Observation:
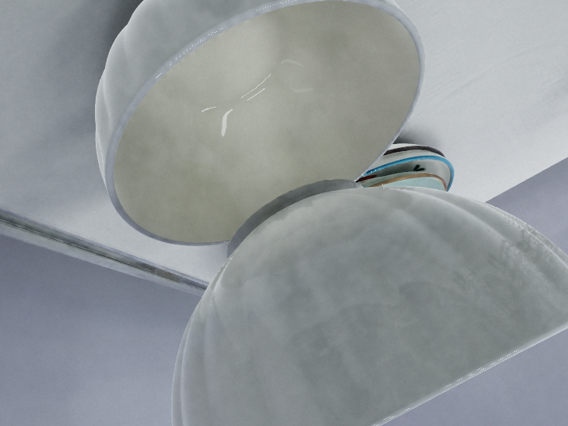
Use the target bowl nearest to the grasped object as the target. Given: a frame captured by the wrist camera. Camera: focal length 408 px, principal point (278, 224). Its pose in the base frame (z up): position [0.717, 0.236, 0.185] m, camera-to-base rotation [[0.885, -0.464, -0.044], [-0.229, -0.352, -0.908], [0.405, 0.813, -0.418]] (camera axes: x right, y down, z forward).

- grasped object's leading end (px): (298, 230)
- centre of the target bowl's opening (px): (278, 154)
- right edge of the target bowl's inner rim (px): (420, 76)
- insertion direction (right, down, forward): [-0.41, -0.81, 0.42]
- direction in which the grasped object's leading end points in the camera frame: [-0.39, -0.79, 0.48]
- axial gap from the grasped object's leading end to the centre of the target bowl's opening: 26.7 mm
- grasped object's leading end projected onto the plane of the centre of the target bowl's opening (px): (269, 173)
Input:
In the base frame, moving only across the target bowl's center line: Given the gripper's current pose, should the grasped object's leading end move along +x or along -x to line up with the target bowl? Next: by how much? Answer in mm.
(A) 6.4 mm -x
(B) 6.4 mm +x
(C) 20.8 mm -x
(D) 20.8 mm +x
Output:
B
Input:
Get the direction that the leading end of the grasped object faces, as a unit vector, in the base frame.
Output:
[-0.01, -0.06, -1.00]
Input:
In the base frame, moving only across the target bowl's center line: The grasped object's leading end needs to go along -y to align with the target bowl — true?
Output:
no
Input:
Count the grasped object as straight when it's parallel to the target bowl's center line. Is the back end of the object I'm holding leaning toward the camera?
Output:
Yes.
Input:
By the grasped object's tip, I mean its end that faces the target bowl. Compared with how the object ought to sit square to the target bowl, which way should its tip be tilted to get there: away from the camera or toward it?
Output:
Toward it
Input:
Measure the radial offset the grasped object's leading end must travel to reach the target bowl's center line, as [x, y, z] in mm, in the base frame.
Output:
[6.4, 8.9, 0.0]
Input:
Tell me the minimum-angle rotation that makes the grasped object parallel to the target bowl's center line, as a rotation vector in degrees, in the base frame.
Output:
[4, 0, 0]
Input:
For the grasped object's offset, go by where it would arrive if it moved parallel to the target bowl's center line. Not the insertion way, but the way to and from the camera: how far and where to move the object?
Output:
8.8 mm closer to the camera
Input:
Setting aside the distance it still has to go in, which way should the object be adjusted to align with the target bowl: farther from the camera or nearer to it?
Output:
Nearer
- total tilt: 4°
